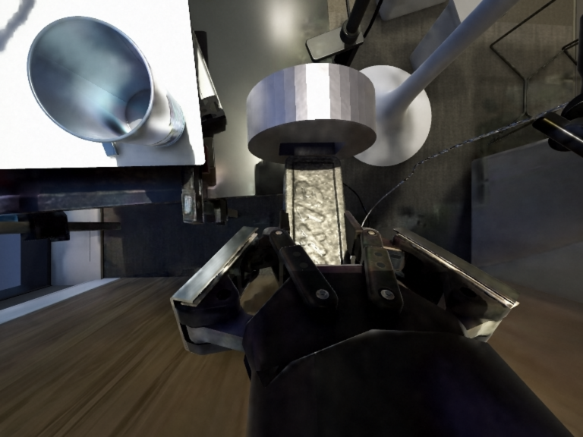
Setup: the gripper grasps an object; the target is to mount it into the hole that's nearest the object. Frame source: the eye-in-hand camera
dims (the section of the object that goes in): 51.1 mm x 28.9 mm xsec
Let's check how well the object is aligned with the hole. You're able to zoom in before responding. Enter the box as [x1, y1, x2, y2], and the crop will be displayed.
[240, 110, 440, 310]
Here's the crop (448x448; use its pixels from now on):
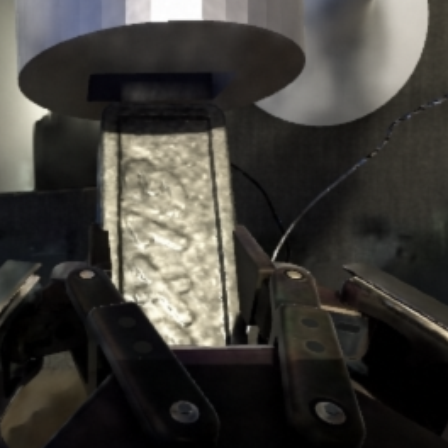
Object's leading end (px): (157, 119)
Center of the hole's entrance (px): (157, 87)
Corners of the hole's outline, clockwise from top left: (87, 73), (240, 71), (213, 99), (86, 101)
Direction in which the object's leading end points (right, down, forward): [-0.01, -0.95, 0.30]
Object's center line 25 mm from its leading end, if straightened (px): (159, 177)
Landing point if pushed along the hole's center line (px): (157, 101)

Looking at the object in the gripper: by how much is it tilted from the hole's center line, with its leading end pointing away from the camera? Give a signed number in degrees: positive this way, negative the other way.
19

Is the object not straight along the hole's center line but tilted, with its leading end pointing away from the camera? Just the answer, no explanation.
Yes

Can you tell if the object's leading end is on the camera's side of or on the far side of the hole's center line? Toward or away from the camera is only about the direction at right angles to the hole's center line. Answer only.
Far side

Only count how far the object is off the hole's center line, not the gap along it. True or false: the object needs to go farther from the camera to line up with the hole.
False
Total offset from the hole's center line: 17.3 mm
